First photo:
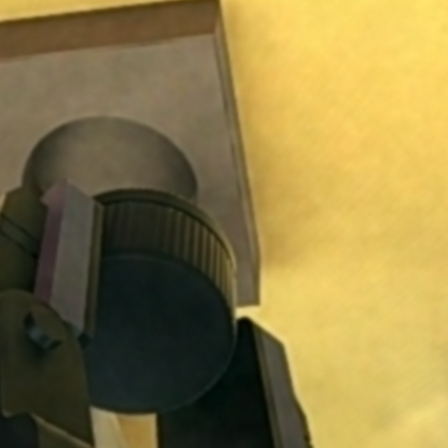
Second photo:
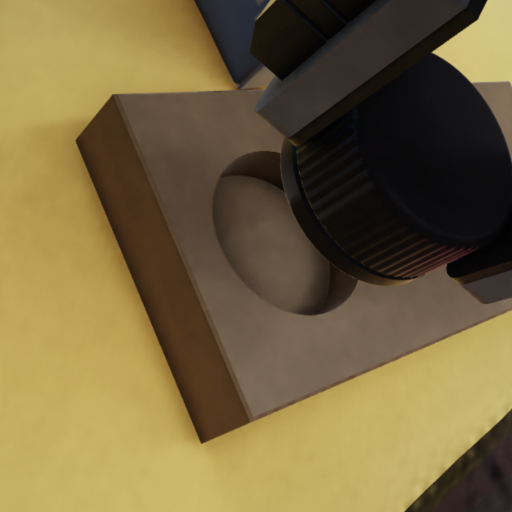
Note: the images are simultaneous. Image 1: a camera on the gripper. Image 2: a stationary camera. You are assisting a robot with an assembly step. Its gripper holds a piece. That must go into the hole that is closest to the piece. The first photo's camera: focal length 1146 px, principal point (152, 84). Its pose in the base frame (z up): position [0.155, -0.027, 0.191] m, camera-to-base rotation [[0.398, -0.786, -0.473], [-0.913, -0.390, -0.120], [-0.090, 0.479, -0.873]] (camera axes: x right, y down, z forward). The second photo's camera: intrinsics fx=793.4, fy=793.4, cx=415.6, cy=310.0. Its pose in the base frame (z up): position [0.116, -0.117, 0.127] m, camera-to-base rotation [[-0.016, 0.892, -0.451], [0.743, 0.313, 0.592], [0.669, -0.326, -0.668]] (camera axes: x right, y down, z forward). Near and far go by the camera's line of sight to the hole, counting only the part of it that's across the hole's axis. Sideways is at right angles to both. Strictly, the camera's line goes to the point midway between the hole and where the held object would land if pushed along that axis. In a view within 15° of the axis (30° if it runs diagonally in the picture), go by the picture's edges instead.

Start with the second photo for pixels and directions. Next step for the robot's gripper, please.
Swing the piece's tail end 3° away from the camera, pivoting on its leading end. Move the piece 1.4 mm up in the image and 9.9 mm away from the camera. Then slide it straight in.
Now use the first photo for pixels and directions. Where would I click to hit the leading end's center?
(138, 269)
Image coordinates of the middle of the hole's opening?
(109, 193)
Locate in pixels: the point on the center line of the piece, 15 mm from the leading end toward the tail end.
(132, 329)
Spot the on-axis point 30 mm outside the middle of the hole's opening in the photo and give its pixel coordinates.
(86, 299)
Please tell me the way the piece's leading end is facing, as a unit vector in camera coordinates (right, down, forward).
[0.05, -0.44, 0.90]
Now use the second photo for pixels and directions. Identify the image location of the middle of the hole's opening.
(292, 231)
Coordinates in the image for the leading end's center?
(365, 191)
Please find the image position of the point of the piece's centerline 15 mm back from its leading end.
(432, 148)
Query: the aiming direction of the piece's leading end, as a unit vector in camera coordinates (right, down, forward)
[-0.65, 0.28, 0.70]
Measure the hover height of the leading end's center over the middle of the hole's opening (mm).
28.7 mm
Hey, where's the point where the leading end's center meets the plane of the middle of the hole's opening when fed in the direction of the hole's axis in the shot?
(262, 261)
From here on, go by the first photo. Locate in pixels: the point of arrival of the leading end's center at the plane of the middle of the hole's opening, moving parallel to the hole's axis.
(155, 169)
